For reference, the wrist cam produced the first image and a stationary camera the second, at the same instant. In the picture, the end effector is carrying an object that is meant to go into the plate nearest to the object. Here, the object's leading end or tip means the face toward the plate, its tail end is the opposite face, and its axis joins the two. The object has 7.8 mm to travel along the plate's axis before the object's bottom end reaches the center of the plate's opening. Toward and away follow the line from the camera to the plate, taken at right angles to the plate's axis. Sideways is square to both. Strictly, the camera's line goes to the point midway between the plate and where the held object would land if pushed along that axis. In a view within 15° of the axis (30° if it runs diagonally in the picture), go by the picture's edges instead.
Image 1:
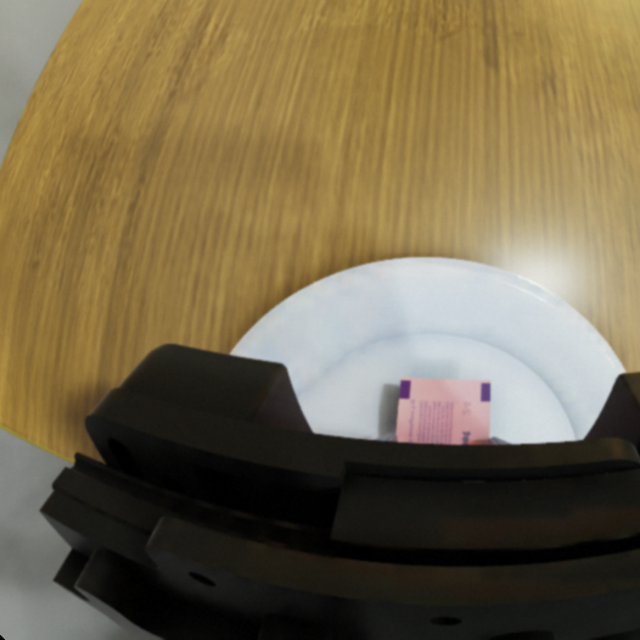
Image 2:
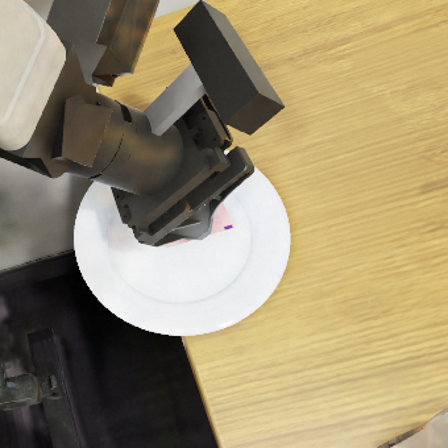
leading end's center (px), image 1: (442, 458)
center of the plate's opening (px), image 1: (436, 489)
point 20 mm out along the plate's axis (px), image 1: (445, 504)
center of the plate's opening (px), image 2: (176, 230)
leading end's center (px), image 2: (193, 223)
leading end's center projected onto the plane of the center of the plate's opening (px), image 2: (193, 226)
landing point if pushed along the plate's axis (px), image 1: (439, 454)
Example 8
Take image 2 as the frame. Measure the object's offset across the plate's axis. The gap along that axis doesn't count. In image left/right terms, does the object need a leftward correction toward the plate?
Yes
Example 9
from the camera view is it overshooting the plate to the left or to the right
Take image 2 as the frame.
to the right
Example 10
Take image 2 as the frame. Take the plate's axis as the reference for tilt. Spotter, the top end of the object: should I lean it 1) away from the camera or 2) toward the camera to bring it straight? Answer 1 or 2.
2
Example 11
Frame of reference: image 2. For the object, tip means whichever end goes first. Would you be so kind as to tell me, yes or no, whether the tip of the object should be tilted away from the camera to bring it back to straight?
Yes
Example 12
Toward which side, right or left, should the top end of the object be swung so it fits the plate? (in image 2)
right
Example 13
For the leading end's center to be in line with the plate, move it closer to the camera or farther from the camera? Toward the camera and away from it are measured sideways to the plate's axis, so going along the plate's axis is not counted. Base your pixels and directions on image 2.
closer
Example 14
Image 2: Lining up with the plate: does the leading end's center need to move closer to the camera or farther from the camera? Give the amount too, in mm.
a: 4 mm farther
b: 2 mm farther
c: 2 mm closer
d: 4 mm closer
d
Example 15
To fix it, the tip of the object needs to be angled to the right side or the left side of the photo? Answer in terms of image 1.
It needs to be angled to the left side.
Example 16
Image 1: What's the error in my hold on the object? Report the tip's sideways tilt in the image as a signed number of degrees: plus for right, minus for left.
8°
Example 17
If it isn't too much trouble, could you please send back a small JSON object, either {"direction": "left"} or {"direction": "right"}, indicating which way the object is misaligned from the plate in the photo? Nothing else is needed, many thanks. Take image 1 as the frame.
{"direction": "right"}
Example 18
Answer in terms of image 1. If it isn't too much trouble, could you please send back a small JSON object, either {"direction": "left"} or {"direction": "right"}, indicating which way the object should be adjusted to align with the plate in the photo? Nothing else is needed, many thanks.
{"direction": "left"}
